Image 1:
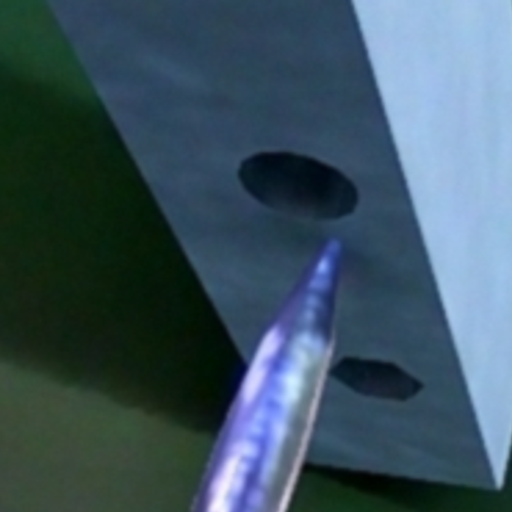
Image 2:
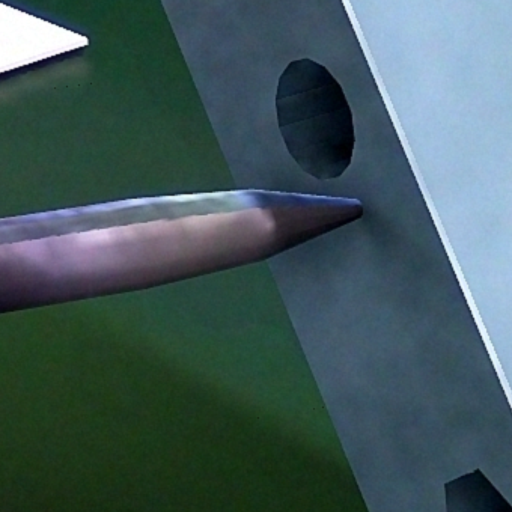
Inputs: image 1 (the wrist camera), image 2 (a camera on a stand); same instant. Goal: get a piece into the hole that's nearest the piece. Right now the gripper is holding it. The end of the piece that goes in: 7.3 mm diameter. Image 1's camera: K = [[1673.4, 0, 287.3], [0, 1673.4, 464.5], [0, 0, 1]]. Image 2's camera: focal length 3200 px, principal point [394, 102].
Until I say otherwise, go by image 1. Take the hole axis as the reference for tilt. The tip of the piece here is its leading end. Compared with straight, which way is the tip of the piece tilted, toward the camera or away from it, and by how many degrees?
Away from the camera, 7°
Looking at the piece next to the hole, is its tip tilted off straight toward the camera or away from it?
Its tip is tilted off away from the camera.
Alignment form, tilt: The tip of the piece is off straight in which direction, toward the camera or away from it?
The tip is off straight by 7° away from the camera.
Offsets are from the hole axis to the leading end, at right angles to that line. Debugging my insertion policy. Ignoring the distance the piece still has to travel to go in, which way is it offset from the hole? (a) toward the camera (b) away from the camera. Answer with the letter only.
b
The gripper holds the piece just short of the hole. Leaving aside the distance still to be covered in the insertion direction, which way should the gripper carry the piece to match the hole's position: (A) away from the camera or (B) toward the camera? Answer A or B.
B
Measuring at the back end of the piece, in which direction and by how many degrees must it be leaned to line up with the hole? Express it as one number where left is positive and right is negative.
-4°
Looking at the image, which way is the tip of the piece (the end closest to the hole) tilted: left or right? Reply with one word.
right
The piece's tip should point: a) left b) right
a
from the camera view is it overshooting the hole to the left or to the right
to the right
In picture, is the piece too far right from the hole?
Yes
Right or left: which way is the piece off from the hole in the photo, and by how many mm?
Right, 5.0 mm
